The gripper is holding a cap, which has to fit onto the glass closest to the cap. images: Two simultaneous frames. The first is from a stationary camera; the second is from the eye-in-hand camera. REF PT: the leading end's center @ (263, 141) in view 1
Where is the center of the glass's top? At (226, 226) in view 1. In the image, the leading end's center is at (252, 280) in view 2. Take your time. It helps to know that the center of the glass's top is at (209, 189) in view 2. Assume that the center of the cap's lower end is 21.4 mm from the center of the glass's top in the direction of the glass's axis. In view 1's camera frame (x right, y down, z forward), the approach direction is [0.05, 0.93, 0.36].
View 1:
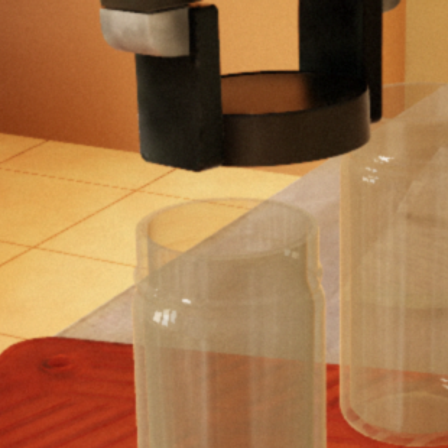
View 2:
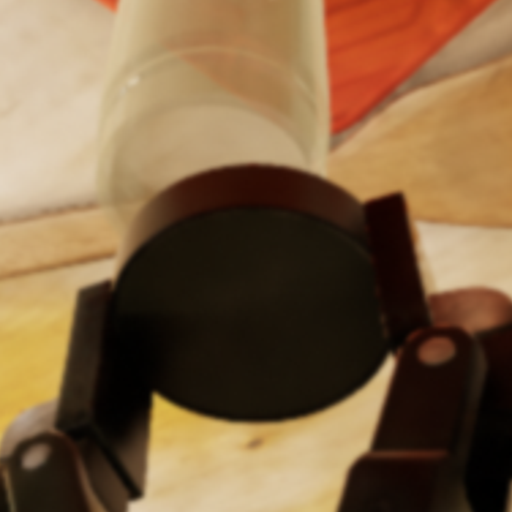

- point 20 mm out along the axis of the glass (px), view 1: (224, 148)
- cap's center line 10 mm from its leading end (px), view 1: (261, 100)
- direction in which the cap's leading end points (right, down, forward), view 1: [0.08, 0.95, 0.29]
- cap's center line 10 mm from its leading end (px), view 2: (252, 316)
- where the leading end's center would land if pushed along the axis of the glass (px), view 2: (253, 204)
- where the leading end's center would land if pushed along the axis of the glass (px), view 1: (265, 225)
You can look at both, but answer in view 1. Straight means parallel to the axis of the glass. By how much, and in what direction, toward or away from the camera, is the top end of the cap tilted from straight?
4° away from the camera
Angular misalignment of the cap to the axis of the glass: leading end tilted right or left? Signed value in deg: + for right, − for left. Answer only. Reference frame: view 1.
2
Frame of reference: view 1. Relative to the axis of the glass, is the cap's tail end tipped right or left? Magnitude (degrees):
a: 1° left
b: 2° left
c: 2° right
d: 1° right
b
